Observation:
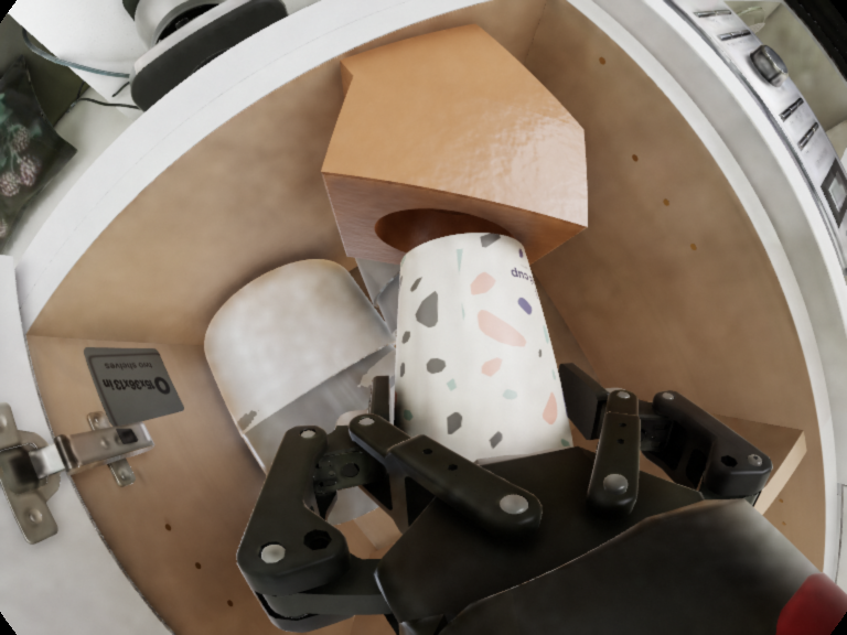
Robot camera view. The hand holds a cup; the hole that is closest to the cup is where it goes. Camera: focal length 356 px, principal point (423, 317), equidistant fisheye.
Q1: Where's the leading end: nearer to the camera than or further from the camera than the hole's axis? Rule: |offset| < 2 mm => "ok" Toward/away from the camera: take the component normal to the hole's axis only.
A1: ok
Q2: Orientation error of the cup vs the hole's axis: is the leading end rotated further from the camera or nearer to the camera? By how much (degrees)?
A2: Further, 4.9°
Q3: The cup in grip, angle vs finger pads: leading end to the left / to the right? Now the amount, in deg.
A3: Left, 0.6°
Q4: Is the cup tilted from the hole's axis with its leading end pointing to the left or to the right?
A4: Left
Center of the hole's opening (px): (445, 240)
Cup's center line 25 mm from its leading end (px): (468, 310)
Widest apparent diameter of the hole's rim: 144 px
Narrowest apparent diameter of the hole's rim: 51 px
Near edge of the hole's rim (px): (447, 209)
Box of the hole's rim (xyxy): [374, 208, 517, 263]
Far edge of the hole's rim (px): (444, 261)
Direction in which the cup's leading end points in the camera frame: [-0.08, -0.97, 0.23]
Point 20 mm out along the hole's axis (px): (439, 279)
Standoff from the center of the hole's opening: 8.9 mm
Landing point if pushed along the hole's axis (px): (464, 243)
